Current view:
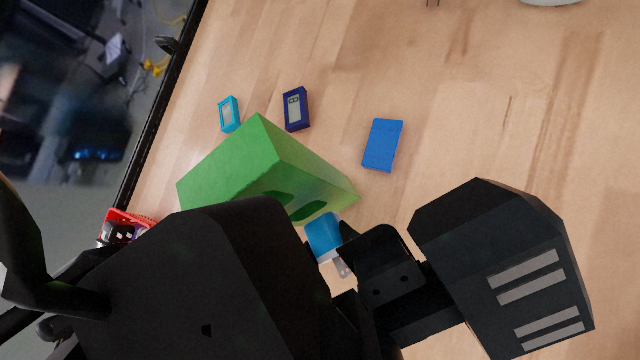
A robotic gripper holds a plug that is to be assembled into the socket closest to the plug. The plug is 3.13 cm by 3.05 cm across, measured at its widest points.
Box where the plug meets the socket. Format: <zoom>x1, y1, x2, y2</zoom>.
<zoom>260, 150, 380, 270</zoom>
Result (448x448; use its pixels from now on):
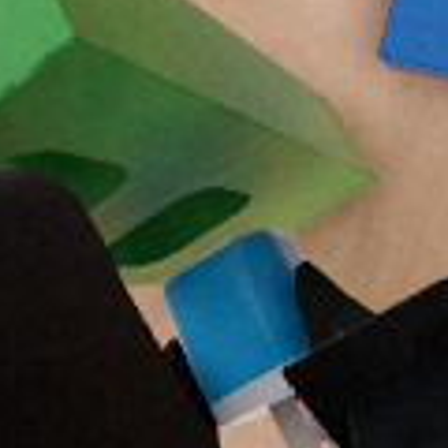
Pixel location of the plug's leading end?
[224, 256]
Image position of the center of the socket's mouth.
[174, 230]
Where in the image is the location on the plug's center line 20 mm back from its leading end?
[261, 334]
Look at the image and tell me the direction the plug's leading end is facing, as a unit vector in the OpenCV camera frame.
[-0.42, -0.81, 0.41]
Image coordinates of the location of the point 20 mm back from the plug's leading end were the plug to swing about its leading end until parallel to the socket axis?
[264, 334]
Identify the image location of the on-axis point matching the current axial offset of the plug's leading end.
[194, 269]
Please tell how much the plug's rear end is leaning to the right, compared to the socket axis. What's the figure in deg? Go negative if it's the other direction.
-1
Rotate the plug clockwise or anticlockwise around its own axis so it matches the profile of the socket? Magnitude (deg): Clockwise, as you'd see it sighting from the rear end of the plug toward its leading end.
2° anticlockwise
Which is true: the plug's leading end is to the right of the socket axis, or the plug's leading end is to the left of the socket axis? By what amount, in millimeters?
7.7 mm right
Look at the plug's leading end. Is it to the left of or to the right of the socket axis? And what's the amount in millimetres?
7.7 mm right
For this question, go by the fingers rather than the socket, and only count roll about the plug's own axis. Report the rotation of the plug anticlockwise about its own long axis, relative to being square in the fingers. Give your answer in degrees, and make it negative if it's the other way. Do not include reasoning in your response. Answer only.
2
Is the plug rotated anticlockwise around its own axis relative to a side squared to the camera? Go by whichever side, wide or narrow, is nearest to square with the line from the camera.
yes
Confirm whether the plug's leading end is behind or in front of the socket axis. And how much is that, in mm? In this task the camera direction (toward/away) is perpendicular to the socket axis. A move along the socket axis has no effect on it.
Unclear from this view: probably between 0.0 mm and 14.0 mm behind. A closer look or another angle would help.
